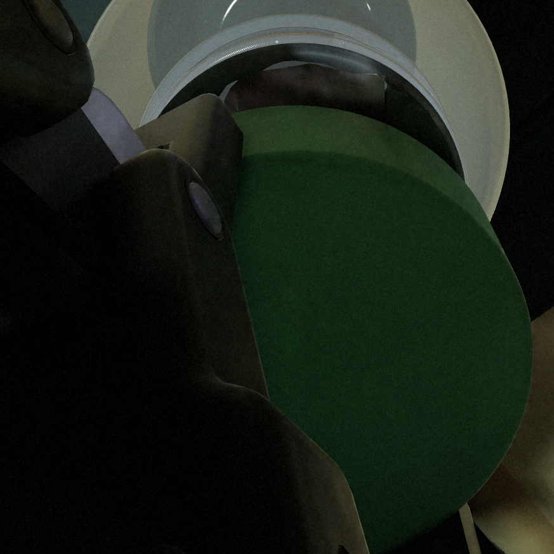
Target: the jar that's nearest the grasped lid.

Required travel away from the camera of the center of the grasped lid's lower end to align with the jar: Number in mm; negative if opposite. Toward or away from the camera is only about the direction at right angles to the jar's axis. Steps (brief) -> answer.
Leading end at (293, 310), jar at (302, 214)
Gap along the axis ≈ 4.2 mm
Pushed straight on, it lands at (292, 298)
Its miss has a component of 82.8 px further from the camera
Scale that way ≈ 6.51 px/mm
Offset = 82.8 / 6.51 = 12.7 mm
Answer: -12.7
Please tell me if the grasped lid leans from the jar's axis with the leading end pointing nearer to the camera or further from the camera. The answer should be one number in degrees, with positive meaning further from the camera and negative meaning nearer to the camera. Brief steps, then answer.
If it were straight, the grasped lid would be seen about 25° from end-on
It's seen about 28° from end-on
Its tail end leans 28 - 25 = 3° further from the camera, so its leading end points nearer to the camera
Answer: -3
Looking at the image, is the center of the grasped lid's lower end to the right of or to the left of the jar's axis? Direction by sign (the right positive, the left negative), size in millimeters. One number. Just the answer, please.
-2.6
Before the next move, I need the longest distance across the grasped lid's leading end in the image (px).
429
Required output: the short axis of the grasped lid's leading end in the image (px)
381
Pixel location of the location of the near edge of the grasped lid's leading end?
(273, 105)
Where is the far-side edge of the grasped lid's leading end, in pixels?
(310, 487)
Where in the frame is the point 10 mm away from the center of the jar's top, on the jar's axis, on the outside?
(305, 238)
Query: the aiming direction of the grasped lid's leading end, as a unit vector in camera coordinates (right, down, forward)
[-0.08, -0.32, 0.94]
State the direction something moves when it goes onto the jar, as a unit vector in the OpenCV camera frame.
[-0.08, -0.26, 0.96]
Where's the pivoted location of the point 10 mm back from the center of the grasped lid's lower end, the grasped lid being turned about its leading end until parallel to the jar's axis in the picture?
(295, 343)
